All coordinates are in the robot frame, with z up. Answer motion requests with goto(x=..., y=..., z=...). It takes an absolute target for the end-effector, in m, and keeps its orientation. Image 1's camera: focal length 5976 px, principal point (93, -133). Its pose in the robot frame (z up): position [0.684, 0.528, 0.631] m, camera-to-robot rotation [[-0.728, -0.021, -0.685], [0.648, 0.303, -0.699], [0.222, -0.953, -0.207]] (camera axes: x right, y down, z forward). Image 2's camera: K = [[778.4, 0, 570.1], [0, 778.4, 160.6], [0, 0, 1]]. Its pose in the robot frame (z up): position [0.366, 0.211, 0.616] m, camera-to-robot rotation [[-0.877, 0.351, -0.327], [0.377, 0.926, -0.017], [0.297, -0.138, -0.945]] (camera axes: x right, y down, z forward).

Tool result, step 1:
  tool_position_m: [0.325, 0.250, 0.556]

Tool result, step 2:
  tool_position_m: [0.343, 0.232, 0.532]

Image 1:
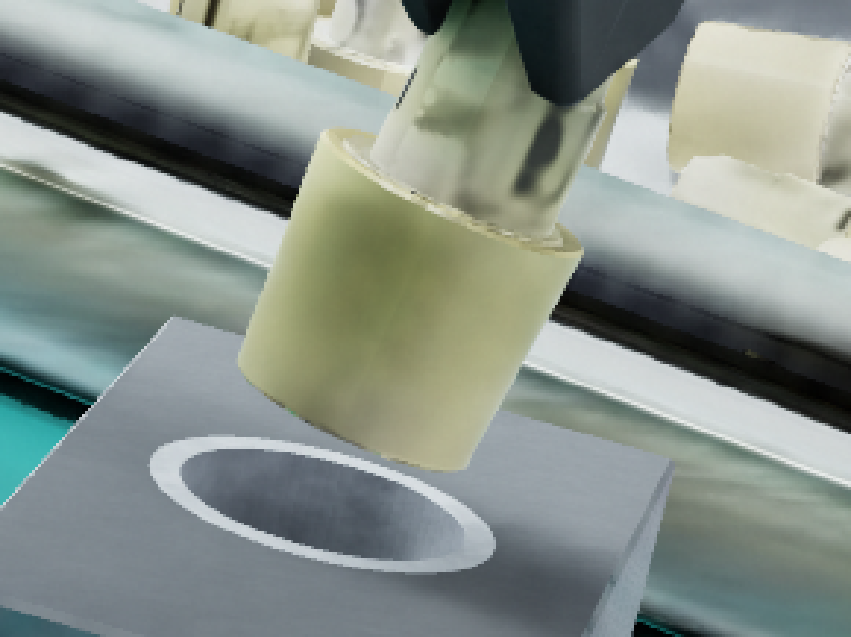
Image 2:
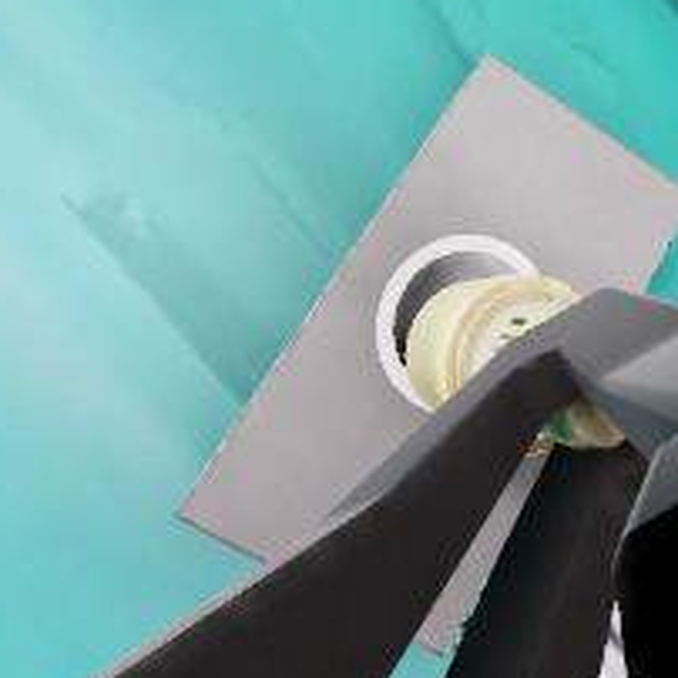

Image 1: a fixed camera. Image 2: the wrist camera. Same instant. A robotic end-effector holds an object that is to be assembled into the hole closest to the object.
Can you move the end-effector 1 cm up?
goto(x=0.343, y=0.232, z=0.542)
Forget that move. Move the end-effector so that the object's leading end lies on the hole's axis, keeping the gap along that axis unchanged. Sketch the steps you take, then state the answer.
Now at [0.343, 0.232, 0.532]
Move by [-0.002, -0.003, 0.000]
x: 0.343 - 0.002 = 0.341
y: 0.232 - 0.003 = 0.229
z: 0.532 + 0.000 = 0.532
Answer: goto(x=0.341, y=0.229, z=0.532)
